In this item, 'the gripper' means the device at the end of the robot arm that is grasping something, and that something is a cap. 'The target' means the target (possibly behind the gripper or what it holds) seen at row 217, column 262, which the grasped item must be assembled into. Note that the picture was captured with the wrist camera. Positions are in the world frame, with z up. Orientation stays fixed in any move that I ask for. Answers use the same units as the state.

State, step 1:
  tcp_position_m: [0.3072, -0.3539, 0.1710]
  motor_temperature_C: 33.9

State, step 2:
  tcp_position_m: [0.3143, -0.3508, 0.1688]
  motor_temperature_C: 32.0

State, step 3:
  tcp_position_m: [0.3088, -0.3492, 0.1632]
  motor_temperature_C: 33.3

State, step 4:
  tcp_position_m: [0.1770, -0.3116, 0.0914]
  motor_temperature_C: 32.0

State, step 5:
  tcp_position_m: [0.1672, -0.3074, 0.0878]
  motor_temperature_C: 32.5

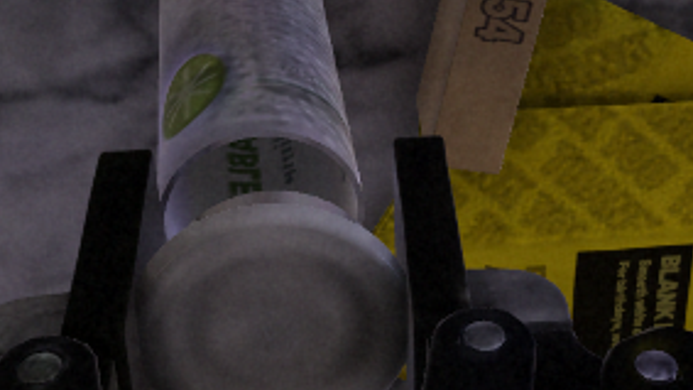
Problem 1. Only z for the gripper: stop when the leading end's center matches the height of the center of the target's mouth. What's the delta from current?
[0.0000, 0.0000, -0.0229]
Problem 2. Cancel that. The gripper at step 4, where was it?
[0.1770, -0.3116, 0.0914]
